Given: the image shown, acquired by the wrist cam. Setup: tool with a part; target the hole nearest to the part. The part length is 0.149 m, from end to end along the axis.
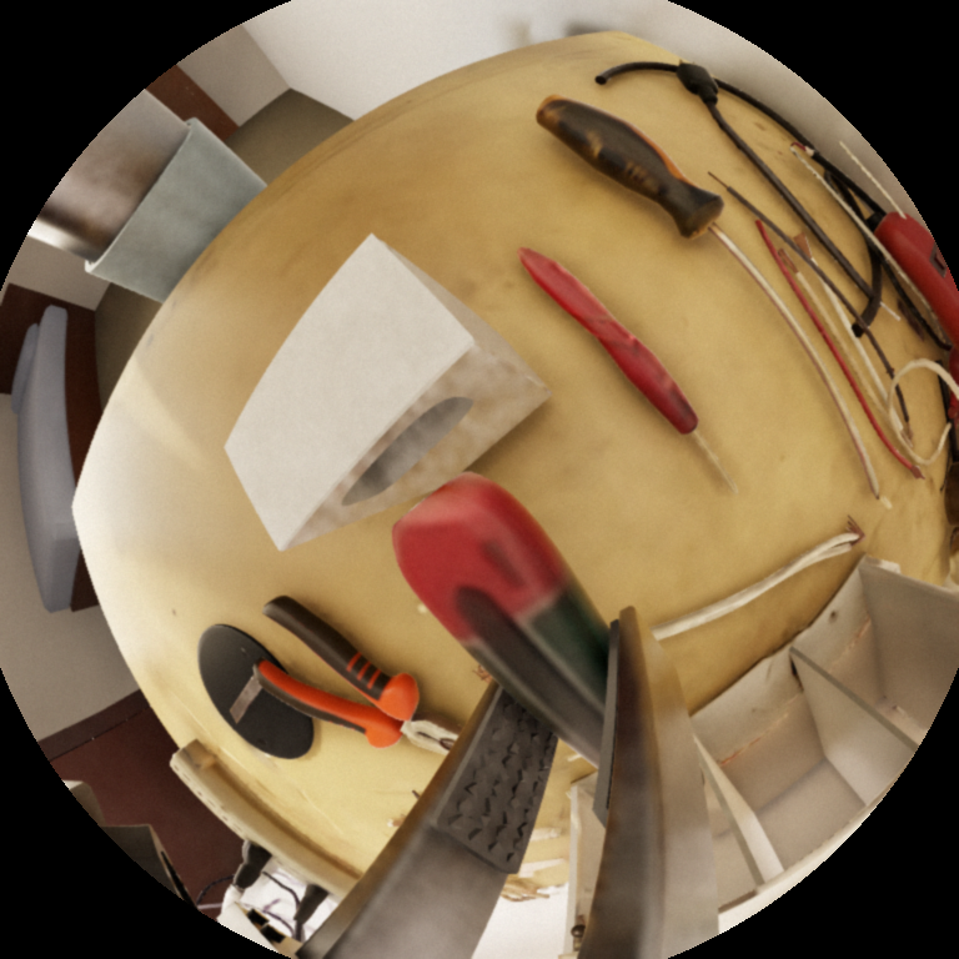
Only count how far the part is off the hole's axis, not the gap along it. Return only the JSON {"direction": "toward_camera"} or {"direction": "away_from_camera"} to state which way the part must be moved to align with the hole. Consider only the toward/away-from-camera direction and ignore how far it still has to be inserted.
{"direction": "toward_camera"}
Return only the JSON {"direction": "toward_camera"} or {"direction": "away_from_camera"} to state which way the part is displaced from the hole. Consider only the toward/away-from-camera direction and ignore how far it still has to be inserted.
{"direction": "away_from_camera"}
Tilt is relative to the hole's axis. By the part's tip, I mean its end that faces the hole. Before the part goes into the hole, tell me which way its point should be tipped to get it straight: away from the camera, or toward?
Away
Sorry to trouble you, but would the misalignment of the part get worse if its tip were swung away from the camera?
No
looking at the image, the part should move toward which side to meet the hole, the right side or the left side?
the right side
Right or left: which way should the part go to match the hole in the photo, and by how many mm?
Right, 2 mm
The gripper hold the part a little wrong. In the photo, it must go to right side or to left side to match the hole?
Right side
